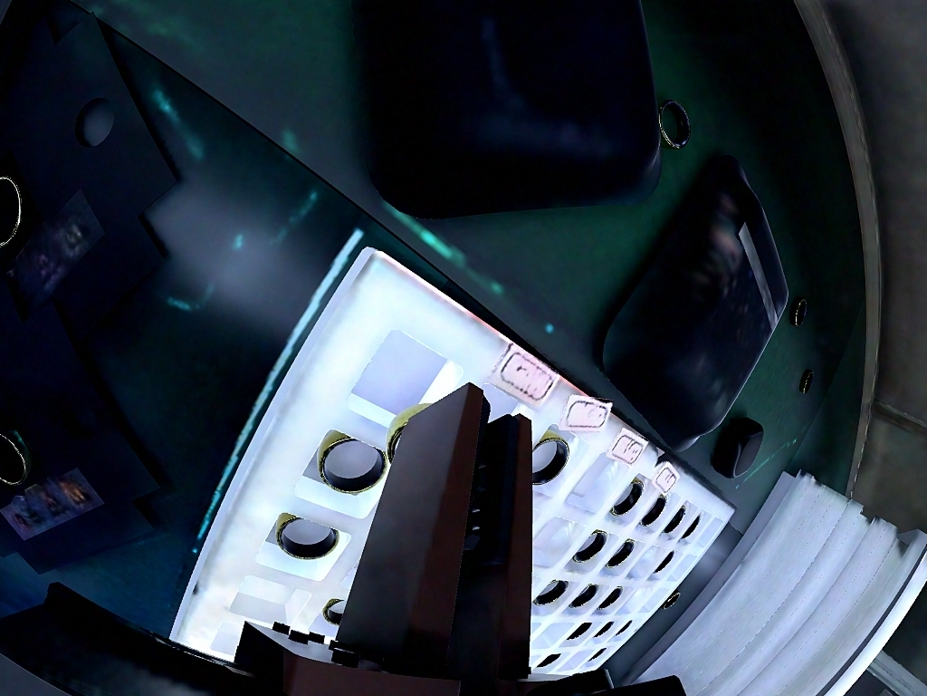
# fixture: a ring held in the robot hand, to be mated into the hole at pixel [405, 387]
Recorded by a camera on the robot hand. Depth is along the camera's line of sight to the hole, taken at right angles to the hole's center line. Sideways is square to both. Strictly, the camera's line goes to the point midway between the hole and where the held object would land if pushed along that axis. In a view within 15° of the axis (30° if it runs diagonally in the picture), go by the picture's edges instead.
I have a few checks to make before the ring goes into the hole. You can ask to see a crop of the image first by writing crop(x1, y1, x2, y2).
crop(300, 290, 580, 570)
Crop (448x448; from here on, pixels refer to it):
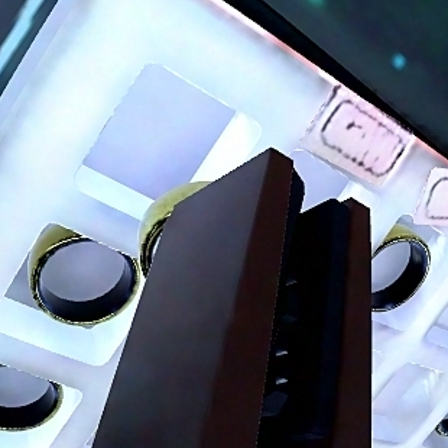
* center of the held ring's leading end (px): [200, 233]
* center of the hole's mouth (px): [169, 155]
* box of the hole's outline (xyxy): [70, 58, 264, 240]
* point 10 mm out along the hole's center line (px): [183, 178]
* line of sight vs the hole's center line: 27 degrees
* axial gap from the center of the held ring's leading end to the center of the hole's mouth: 9.1 mm
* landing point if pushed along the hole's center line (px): [186, 211]
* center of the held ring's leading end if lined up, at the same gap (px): [182, 176]
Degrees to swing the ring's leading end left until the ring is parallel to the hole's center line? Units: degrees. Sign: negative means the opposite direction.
10
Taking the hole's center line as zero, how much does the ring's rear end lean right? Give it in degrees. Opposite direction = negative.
-10
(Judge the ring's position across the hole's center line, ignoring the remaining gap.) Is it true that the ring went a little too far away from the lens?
Yes
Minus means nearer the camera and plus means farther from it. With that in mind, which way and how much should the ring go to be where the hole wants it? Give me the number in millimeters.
-12.2 mm
